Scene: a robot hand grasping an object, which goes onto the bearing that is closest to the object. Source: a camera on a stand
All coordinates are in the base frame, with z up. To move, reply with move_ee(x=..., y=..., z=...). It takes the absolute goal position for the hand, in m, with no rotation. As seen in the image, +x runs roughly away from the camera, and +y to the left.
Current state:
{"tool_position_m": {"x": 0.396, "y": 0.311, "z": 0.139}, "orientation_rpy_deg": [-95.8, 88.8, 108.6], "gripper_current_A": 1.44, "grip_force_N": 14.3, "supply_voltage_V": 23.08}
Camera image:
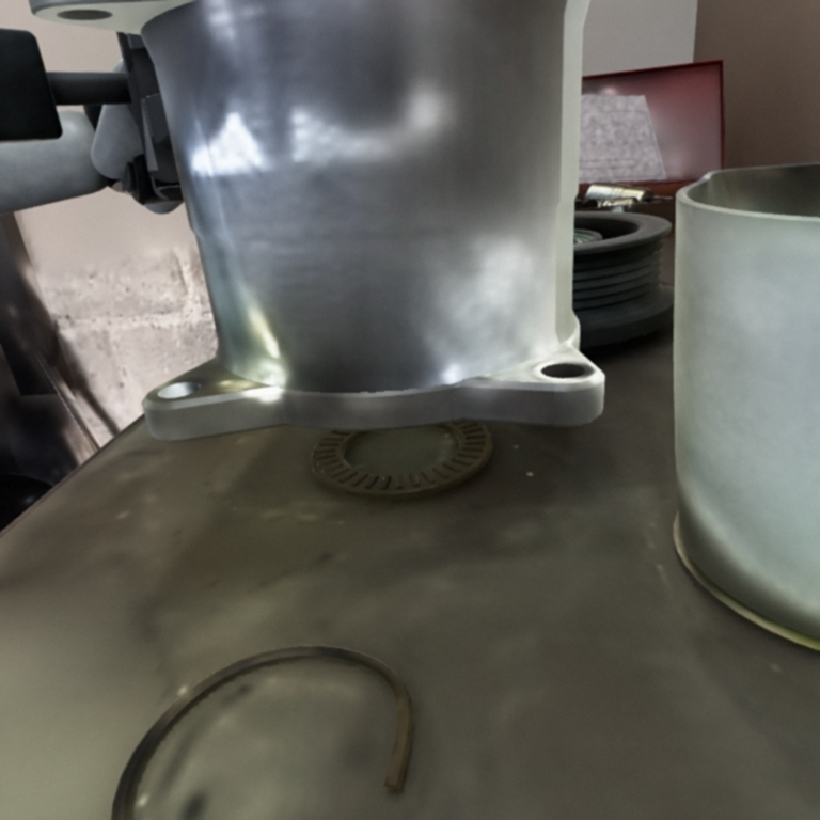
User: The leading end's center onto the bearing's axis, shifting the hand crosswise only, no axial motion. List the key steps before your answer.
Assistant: Now at {"x": 0.396, "y": 0.311, "z": 0.139}
Move by {"x": 0.002, "y": 0.002, "z": 0.000}
x: 0.396 + 0.002 = 0.398
y: 0.311 + 0.002 = 0.313
z: 0.139 + 0.000 = 0.139
Answer: move_ee(x=0.398, y=0.313, z=0.139)
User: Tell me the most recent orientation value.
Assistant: [-95.8, 88.8, 108.6]
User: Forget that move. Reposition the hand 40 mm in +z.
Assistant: move_ee(x=0.396, y=0.311, z=0.179)
